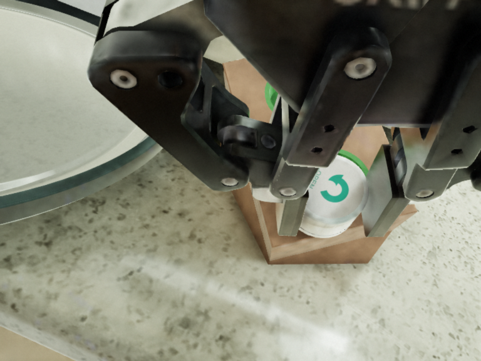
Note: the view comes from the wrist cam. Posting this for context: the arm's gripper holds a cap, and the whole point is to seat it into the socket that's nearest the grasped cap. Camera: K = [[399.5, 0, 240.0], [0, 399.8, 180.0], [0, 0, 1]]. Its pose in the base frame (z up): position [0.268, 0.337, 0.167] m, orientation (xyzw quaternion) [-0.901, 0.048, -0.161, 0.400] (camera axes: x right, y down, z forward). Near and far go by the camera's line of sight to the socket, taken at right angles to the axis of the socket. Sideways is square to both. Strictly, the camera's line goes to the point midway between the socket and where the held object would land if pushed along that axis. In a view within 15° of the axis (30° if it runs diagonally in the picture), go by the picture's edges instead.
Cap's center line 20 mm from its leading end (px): (329, 189)
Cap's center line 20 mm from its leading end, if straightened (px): (328, 189)
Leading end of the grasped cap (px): (320, 204)
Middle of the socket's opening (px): (331, 182)
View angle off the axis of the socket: 23°
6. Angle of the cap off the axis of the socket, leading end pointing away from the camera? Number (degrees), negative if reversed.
-1
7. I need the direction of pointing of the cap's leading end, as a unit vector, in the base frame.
[0.34, 0.41, -0.84]
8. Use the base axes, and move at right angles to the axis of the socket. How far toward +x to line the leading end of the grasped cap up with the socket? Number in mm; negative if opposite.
7.5
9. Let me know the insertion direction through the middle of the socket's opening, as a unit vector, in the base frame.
[0.36, 0.41, -0.84]
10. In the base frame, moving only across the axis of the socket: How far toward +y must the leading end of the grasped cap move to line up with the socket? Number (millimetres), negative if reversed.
9.5
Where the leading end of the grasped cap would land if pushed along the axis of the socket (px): (318, 208)
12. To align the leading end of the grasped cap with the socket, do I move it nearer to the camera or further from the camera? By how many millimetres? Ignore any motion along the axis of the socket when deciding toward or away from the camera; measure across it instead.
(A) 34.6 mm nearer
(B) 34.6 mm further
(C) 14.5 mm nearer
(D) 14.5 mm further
D
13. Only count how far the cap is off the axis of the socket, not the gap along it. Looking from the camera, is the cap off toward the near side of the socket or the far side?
Near side
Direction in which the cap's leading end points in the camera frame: [0.02, 0.36, 0.93]
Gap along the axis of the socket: 6.2 mm
